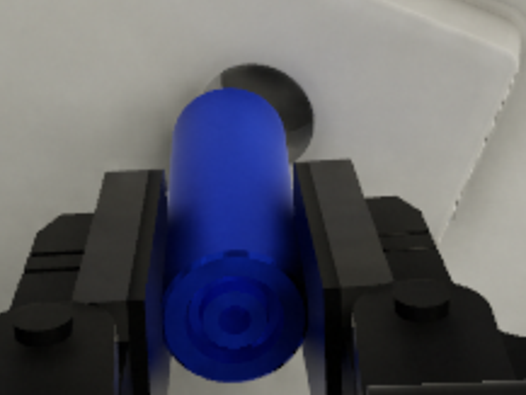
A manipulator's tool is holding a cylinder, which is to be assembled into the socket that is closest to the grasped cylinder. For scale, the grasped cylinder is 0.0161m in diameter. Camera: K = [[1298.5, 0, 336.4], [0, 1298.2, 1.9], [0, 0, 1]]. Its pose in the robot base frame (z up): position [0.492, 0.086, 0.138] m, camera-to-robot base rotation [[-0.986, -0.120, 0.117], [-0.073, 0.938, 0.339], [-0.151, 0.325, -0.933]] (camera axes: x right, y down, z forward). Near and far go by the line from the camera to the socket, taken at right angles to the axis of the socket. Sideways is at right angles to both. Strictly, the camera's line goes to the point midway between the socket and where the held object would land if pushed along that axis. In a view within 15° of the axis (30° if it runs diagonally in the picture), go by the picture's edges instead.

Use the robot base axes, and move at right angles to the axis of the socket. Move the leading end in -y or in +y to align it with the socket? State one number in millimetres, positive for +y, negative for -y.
-2.3
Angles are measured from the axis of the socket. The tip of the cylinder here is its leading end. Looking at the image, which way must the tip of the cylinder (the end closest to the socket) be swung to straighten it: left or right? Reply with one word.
right
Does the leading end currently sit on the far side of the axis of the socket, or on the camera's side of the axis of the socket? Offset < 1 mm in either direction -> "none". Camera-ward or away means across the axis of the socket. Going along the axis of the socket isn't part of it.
far side
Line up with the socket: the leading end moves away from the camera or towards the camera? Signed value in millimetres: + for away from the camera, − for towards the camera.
-3.4
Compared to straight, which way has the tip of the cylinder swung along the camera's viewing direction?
Away from the camera
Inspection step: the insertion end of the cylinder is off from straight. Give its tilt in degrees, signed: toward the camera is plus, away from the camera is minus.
-8.3°
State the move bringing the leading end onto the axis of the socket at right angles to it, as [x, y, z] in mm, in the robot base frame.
[-3.2, -2.3, 0.0]
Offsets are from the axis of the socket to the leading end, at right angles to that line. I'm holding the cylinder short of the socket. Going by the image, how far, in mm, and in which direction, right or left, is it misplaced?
2.1 mm, left
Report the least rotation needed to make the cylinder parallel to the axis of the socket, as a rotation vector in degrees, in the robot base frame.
[-3, 14, 0]
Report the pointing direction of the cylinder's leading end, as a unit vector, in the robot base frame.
[0.24, 0.06, -0.97]
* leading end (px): (228, 139)
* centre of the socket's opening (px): (255, 119)
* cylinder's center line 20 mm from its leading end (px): (230, 200)
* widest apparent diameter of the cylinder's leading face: 113 px
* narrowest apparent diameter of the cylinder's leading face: 103 px
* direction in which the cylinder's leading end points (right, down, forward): [-0.09, -0.29, 0.95]
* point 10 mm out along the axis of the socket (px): (240, 149)
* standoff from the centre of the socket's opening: 3.0 mm
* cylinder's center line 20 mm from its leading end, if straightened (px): (193, 205)
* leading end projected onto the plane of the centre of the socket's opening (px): (233, 130)
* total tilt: 14.1°
